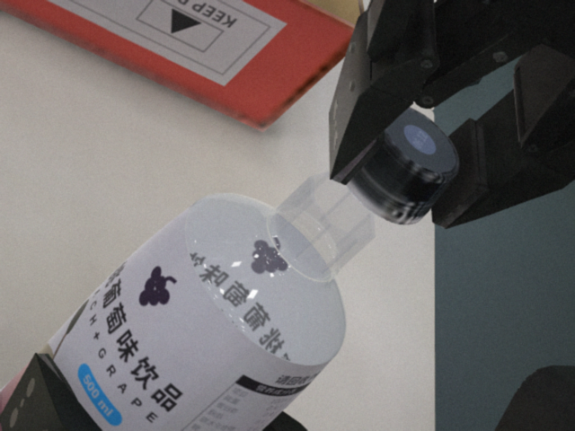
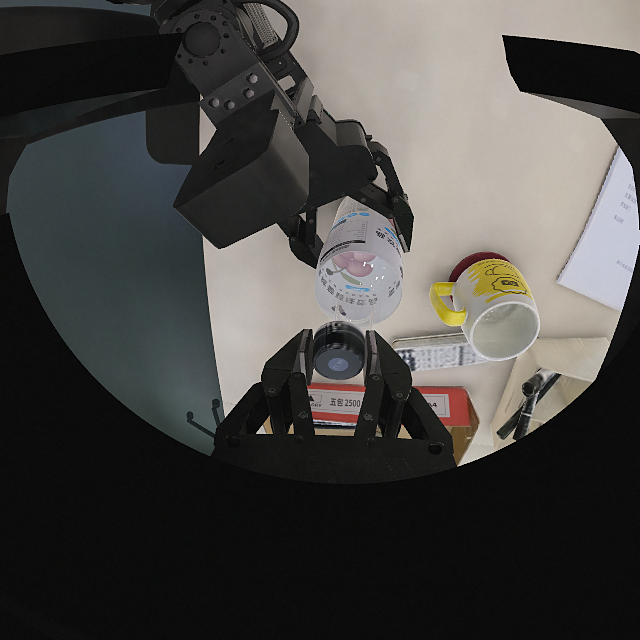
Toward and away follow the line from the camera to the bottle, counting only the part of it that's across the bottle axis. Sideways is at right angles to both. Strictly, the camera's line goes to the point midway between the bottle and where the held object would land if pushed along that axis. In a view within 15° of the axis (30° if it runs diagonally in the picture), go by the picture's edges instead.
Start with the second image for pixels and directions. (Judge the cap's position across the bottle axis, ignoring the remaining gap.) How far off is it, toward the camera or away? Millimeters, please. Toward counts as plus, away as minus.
-5.9 mm

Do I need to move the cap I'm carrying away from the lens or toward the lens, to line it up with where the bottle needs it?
I need to move it toward the lens.

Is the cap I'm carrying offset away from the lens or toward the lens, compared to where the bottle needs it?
It's offset away from the lens.

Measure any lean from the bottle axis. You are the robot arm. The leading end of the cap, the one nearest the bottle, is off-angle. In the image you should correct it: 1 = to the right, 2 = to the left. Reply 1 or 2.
1

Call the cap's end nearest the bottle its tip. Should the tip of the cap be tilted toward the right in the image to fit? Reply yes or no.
yes

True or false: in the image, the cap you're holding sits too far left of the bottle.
True

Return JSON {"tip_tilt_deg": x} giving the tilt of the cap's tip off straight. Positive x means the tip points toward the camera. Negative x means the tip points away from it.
{"tip_tilt_deg": 2}

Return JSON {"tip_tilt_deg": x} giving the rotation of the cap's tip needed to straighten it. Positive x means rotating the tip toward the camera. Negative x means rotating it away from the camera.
{"tip_tilt_deg": -2}
